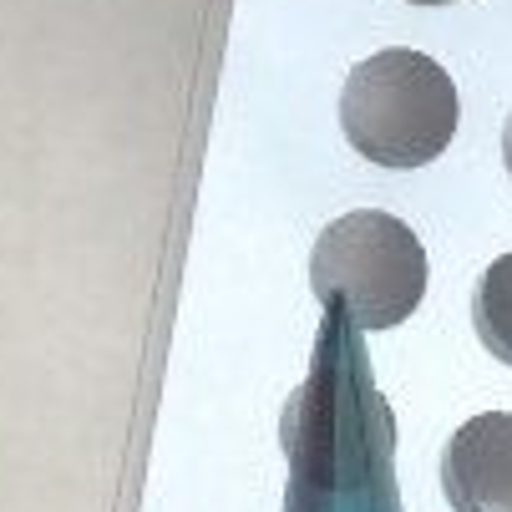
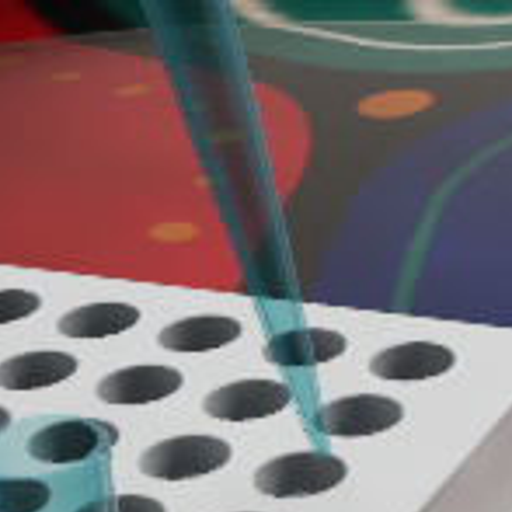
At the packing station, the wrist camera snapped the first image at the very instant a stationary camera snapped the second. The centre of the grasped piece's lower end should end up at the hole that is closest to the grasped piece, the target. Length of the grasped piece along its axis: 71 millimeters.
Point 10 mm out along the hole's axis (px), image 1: (334, 296)
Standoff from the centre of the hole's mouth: 0.9 mm
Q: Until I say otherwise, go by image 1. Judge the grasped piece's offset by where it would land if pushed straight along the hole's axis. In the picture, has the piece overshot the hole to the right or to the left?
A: It has overshot to the left.
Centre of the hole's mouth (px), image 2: (299, 473)
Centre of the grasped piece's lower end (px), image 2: (323, 453)
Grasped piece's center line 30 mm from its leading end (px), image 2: (212, 87)
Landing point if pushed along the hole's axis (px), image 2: (324, 464)
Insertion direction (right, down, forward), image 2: [0.04, 0.84, 0.54]
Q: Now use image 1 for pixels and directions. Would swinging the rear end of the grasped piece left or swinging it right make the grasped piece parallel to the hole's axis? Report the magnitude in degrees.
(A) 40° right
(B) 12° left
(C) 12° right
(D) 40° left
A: B
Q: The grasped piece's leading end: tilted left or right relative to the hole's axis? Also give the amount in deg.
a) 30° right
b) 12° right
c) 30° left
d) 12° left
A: d
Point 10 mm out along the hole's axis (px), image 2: (282, 361)
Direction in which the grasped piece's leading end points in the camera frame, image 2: [0.22, 0.90, 0.37]
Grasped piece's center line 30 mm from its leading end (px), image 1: (342, 474)
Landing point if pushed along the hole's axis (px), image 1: (342, 295)
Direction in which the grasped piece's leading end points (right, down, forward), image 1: [0.06, -0.16, 0.99]
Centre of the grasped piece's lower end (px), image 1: (339, 297)
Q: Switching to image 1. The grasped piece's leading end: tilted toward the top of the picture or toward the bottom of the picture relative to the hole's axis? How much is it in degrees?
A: Up, 8°
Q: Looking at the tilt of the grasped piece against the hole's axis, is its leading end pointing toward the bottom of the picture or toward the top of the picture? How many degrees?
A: Up, 8°
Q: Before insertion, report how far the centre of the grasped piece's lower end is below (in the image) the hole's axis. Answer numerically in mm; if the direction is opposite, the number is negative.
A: +1.7
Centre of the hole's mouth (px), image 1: (368, 269)
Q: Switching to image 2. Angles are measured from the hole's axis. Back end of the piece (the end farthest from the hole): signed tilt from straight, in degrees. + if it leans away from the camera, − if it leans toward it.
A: 12°
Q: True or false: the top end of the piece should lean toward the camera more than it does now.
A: True
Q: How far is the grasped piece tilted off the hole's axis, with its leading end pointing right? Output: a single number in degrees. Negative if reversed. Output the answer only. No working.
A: +9
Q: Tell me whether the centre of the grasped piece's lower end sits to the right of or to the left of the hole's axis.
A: Right
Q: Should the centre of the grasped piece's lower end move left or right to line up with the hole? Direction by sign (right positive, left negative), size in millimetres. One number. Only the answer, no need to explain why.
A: -2.2
